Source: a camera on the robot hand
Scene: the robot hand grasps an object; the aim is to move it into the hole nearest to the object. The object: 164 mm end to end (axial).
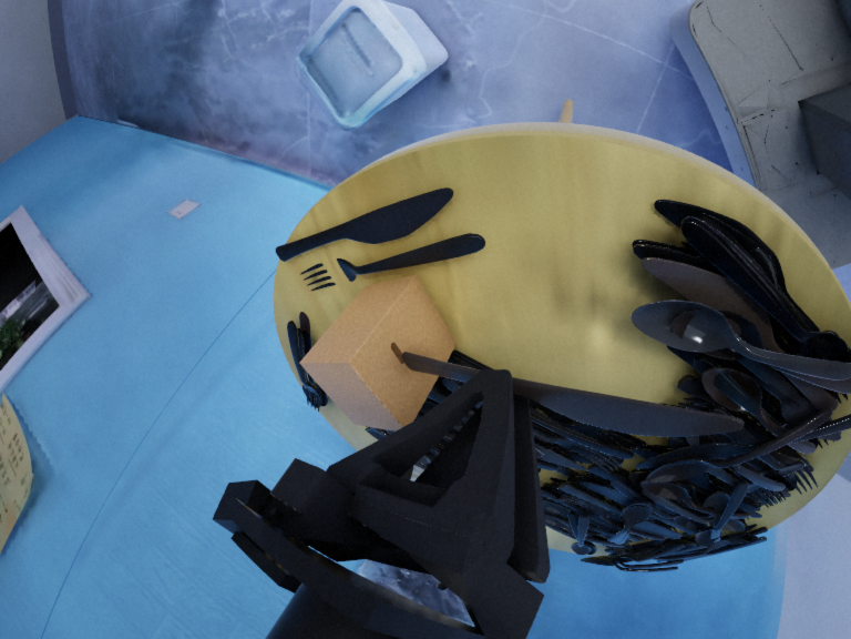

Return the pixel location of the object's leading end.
(406, 360)
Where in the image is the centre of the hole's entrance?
(398, 353)
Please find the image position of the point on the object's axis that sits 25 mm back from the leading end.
(437, 368)
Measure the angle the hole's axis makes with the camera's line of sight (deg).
46 deg
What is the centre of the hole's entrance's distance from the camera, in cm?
20.5 cm
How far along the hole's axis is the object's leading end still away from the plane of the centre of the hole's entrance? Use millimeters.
4 mm
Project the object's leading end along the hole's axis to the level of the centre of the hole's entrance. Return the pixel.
(401, 360)
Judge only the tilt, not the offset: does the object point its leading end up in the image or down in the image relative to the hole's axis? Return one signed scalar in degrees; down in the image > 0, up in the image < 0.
-9
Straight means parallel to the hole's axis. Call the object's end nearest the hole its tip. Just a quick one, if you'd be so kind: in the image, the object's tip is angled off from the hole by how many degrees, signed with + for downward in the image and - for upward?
-9°
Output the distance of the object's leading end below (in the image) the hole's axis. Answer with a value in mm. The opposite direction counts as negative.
+4
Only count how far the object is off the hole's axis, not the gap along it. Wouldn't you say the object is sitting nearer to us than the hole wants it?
No
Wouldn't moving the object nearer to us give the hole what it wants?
Yes
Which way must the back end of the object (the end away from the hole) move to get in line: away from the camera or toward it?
Away from the camera
